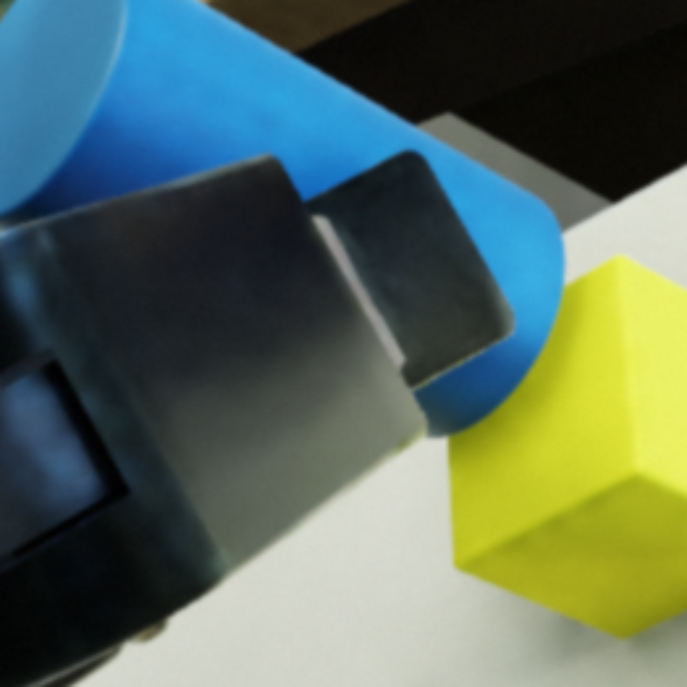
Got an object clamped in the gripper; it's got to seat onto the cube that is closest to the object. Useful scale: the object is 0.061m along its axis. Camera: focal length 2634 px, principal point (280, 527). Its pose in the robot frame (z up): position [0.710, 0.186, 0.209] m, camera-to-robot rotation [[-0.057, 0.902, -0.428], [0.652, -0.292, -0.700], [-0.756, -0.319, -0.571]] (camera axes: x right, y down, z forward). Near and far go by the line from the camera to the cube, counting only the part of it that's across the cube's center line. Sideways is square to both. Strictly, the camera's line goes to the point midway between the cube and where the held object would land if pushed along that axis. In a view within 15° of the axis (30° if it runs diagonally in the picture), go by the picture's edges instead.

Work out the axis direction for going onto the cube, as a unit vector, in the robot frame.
[0.00, 0.00, -1.00]

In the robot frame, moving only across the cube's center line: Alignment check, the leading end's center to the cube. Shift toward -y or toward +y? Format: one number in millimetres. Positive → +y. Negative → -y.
7

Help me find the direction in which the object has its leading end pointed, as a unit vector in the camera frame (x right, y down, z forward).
[0.76, 0.34, 0.56]

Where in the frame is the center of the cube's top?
(533, 410)

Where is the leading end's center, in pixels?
(471, 315)

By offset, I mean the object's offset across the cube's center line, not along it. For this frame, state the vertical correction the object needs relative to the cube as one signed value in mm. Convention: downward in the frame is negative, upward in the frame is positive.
-6 mm

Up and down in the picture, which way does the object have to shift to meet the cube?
Down

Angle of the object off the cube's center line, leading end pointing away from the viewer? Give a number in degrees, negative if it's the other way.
-1

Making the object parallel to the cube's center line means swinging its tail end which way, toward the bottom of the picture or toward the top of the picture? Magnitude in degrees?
1° down

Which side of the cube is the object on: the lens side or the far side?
the far side

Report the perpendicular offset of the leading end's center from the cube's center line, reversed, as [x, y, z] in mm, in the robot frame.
[13.5, 7.1, 0.0]

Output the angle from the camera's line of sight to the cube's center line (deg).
51

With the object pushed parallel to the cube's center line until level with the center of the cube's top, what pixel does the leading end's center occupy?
(490, 325)

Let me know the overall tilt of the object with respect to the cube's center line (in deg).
1
